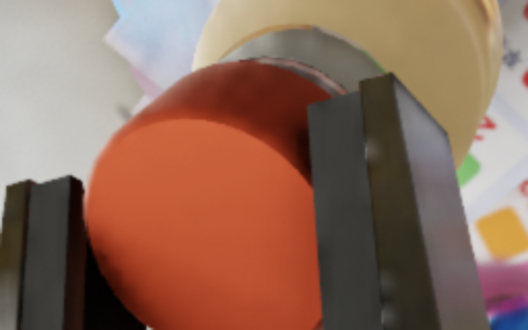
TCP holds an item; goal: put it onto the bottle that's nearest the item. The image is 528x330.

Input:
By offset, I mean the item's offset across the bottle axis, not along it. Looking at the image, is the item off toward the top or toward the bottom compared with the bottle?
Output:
It's off toward the bottom of the image.
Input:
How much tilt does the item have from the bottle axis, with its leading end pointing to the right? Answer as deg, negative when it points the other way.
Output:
3
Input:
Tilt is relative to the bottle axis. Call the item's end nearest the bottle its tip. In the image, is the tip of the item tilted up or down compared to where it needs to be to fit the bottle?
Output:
up
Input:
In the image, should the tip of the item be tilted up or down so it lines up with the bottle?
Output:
down
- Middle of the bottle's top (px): (273, 160)
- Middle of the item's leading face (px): (254, 183)
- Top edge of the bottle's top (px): (275, 49)
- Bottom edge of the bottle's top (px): (271, 263)
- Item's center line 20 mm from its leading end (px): (206, 244)
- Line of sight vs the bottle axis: 24°
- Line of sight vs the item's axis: 32°
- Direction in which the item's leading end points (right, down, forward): [0.36, -0.37, 0.86]
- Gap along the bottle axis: 6.4 mm
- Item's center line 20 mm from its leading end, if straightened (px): (213, 232)
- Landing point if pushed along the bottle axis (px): (266, 170)
